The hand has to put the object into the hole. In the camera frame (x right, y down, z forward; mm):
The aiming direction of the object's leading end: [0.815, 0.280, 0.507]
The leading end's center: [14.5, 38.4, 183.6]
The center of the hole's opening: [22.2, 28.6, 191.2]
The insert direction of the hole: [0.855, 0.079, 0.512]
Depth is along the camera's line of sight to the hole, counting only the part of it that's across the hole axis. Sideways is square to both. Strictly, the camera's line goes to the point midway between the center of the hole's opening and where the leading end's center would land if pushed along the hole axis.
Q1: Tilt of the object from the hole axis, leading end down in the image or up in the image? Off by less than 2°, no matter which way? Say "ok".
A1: Down

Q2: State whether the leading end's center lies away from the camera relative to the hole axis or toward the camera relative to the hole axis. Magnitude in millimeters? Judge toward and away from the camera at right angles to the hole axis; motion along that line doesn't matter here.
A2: Toward, 0.8 mm

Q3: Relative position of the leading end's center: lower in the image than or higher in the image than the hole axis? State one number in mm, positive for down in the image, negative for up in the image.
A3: +10.9

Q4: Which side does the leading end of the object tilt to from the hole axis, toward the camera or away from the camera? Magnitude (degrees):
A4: Away, 3°
